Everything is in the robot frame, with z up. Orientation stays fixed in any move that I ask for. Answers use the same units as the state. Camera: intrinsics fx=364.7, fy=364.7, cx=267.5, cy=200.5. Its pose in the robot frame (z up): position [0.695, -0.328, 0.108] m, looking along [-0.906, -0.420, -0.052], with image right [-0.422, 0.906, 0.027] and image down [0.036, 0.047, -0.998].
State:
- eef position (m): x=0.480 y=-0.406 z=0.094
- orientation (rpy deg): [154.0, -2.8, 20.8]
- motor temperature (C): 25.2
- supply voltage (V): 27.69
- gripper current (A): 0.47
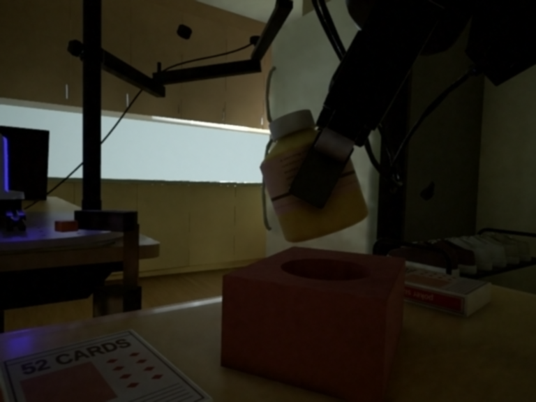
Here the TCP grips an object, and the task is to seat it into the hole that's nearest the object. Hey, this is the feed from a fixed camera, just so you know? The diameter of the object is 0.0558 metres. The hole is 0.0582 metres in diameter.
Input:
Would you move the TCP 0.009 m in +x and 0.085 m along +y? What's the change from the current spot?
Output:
x=0.009 y=0.085 z=0.000
